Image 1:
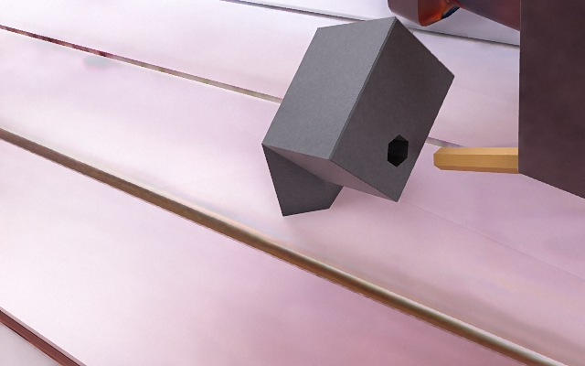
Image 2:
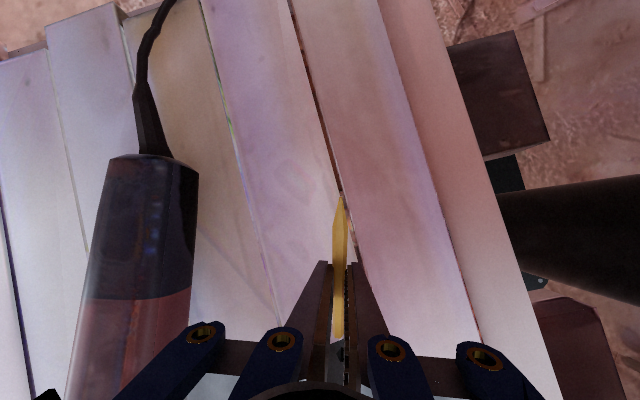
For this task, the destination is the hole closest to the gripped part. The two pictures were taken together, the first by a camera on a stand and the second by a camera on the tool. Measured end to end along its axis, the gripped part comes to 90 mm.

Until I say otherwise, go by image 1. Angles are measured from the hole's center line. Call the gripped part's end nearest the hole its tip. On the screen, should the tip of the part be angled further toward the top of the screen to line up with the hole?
Yes

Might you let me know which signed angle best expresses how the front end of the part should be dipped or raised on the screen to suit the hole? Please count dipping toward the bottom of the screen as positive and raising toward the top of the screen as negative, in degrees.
-6°

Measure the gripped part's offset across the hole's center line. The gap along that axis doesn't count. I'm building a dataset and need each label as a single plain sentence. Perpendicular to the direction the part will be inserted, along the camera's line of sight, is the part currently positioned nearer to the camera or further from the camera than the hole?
It is positioned further from the camera.

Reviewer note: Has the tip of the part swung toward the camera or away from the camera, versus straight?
The tip has swung 6° away from the camera.

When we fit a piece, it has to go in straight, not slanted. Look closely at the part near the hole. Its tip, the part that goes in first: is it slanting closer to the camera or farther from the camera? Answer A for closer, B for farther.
B
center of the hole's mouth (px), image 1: [397, 151]
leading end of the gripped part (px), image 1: [440, 158]
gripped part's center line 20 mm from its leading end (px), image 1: [500, 160]
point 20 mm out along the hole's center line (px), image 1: [452, 160]
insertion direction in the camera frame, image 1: [-0.54, -0.18, 0.82]
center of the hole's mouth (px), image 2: [344, 354]
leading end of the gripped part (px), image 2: [338, 333]
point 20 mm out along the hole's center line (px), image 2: [346, 329]
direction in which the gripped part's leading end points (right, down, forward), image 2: [0.03, 0.86, 0.52]
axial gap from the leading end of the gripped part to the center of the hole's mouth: 11.4 mm
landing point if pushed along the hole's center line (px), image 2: [337, 347]
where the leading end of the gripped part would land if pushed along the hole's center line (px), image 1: [411, 153]
